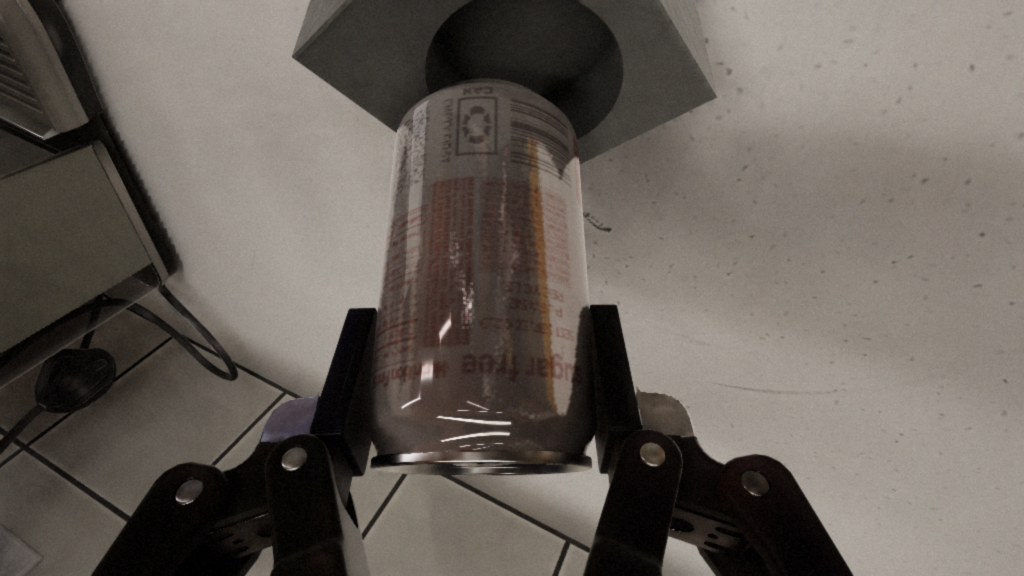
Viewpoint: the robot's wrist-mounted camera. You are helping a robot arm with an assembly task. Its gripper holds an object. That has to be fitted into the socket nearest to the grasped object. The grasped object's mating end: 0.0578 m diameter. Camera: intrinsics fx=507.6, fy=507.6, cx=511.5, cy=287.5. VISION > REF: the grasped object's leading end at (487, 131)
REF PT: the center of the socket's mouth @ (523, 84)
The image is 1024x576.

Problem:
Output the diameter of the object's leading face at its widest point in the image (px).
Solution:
145 px
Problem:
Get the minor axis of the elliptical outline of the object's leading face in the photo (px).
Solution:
98 px
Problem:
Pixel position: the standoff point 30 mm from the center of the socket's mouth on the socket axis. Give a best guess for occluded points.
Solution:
(521, 162)
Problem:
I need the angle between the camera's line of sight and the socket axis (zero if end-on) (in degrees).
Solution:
41°
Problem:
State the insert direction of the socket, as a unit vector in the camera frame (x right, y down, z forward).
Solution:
[0.03, -0.89, 0.46]
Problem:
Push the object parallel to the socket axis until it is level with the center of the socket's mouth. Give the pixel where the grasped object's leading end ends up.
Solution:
(487, 125)
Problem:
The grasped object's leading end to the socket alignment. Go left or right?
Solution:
Right
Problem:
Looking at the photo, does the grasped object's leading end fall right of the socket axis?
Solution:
No
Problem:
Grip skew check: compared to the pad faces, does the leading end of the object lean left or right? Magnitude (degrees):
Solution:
0°
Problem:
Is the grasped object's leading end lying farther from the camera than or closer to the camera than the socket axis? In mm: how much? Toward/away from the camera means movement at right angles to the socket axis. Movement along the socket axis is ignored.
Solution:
Farther, 17.4 mm
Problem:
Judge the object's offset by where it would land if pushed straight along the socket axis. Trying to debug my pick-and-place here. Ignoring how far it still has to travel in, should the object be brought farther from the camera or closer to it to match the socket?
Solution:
Closer
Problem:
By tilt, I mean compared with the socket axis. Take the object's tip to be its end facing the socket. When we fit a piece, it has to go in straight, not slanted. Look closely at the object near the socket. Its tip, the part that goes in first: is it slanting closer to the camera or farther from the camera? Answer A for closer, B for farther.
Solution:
A
